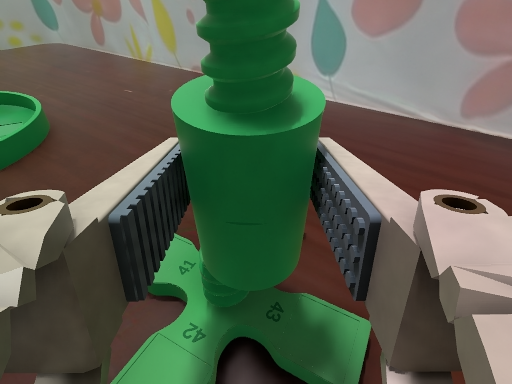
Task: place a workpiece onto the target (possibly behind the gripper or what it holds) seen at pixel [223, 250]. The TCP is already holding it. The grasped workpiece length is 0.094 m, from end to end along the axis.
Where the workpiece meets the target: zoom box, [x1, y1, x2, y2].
[120, 60, 380, 320]
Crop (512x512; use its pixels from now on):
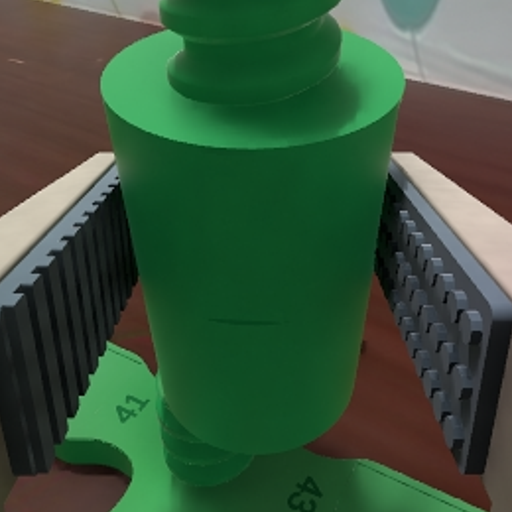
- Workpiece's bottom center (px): (258, 366)
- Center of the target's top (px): (204, 376)
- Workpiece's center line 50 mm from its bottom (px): (255, 172)
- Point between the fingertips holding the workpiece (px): (256, 210)
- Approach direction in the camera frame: [-0.01, 0.80, 0.60]
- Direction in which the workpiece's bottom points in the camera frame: [0.00, 0.74, 0.67]
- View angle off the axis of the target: 42 deg
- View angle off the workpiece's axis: 38 deg
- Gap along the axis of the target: 2.9 mm
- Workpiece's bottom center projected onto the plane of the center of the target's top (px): (258, 375)
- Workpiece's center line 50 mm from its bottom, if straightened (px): (257, 160)

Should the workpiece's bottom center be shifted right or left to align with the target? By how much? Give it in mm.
Left, 12.0 mm

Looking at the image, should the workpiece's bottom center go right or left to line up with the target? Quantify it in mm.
Left, 12.0 mm

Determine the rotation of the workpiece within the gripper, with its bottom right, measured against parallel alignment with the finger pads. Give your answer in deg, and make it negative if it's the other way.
0

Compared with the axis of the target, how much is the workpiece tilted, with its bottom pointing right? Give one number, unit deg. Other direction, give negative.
1

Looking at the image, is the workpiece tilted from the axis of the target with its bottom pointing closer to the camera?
No
